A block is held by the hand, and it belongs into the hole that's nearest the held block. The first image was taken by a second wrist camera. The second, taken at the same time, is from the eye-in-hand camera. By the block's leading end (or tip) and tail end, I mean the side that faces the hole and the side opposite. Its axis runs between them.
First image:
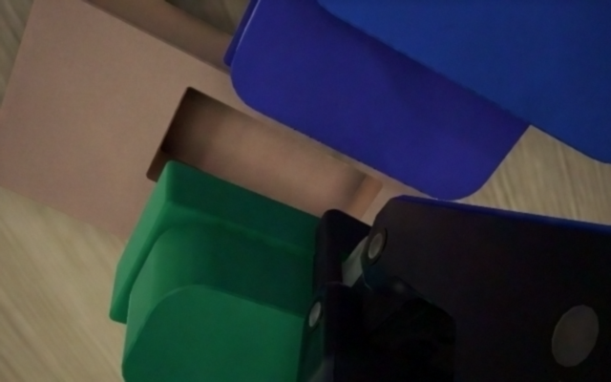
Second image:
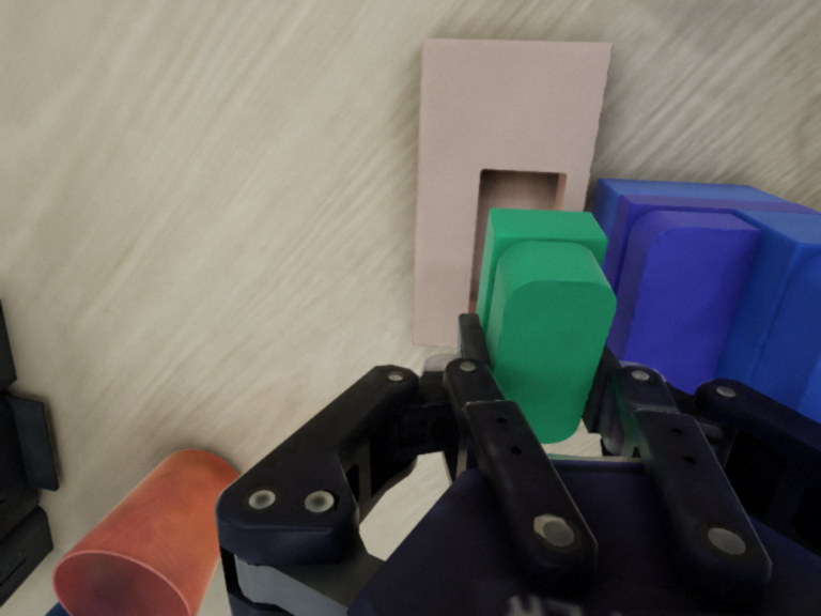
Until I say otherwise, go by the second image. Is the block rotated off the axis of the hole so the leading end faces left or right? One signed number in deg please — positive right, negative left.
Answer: -2
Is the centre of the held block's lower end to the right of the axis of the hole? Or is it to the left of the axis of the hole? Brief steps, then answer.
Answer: Leading end at [524, 295], hole at [513, 250]
Gap along the axis ≈ 40.1 mm
Pushed straight in, it lands at [516, 257]
Its miss has a component of 1.7 px right
Scale that way ≈ 2.49 px/mm
Offset = 1.7 / 2.49 = 0.7 mm
Answer: Right
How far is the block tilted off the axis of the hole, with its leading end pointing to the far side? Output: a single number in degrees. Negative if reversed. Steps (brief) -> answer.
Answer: If it were straight, the block would be seen about 23° from end-on
It's seen about 34° from end-on
Its tail end leans 34 - 23 = 11° to the far side, so its leading end points to the near side
Answer: -11
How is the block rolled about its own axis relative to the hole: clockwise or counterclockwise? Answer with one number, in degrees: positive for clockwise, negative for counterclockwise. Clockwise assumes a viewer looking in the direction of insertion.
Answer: 1
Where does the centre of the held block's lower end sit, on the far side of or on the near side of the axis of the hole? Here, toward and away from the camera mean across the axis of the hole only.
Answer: Far side
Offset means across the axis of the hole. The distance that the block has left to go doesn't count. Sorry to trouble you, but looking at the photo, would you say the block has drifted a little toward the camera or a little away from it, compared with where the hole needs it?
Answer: away
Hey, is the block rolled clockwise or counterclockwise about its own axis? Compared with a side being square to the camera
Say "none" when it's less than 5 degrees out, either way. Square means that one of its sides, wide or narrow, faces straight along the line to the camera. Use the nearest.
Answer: Clockwise
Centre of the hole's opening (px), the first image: [264, 180]
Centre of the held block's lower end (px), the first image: [264, 259]
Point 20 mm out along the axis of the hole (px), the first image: [258, 215]
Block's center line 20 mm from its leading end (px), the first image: [275, 313]
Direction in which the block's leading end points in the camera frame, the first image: [-0.17, -0.49, 0.86]
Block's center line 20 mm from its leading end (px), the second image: [533, 330]
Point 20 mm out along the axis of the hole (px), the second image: [517, 267]
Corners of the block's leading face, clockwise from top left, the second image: [488, 207], [592, 211], [553, 367], [469, 362]
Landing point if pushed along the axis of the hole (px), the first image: [275, 180]
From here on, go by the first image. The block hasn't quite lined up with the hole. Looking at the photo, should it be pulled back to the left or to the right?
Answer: It should be pulled back to the left.
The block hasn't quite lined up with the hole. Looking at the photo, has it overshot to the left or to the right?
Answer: It has overshot to the right.
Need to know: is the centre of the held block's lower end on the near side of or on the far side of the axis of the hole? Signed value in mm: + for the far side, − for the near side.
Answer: -0.5
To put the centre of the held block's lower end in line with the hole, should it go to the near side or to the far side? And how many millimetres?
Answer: 0.5 mm to the far side
